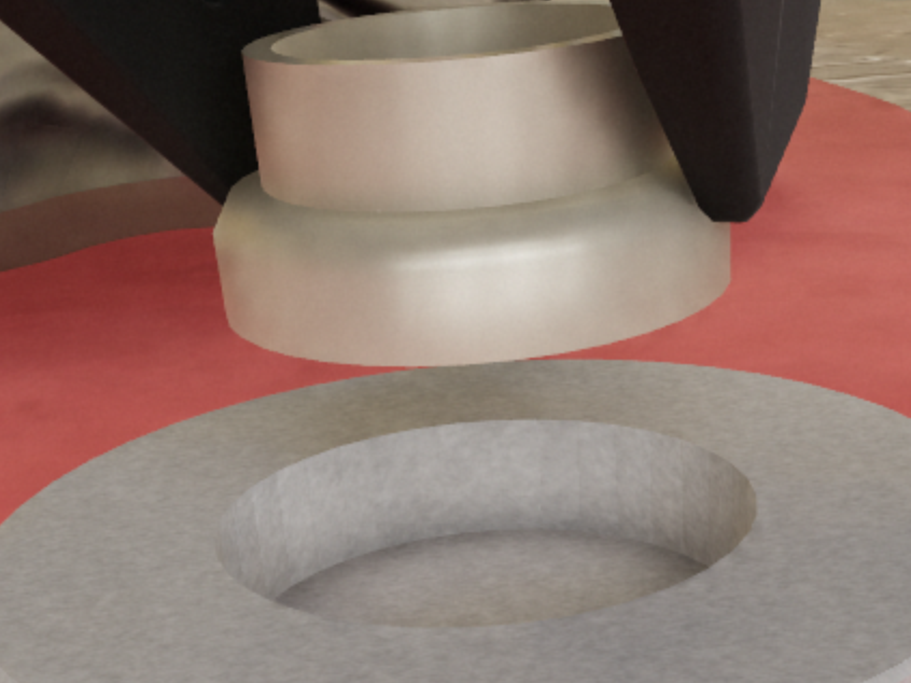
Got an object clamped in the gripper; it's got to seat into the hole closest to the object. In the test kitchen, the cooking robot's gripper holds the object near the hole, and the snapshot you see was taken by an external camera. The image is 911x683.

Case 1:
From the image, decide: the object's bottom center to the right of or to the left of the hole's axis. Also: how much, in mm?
right, 0.8 mm
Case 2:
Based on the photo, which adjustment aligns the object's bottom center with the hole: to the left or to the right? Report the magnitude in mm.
left, 0.8 mm
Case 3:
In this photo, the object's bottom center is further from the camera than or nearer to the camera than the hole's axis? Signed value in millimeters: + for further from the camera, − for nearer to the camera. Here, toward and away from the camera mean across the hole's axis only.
2.0
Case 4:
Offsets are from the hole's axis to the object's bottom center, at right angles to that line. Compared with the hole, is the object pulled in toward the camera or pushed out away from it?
Pushed out
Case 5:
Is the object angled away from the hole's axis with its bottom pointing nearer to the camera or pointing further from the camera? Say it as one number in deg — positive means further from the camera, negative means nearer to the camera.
1.1
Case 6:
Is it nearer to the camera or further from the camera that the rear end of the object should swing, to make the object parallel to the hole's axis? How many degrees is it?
further, 1.1°
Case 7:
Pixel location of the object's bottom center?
(477, 285)
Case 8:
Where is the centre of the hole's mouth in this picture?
(484, 508)
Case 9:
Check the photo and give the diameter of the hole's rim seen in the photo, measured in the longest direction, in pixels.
542 px
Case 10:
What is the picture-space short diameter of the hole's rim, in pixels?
204 px
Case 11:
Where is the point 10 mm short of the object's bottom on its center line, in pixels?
(466, 148)
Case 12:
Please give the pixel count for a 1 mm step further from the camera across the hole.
4.7
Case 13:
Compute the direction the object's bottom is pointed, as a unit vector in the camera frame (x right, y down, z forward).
[0.08, 0.87, 0.50]
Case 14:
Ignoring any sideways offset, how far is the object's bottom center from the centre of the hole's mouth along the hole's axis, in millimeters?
17.1 mm
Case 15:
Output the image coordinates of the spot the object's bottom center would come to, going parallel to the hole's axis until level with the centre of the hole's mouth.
(493, 498)
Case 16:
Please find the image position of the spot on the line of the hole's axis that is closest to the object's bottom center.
(468, 293)
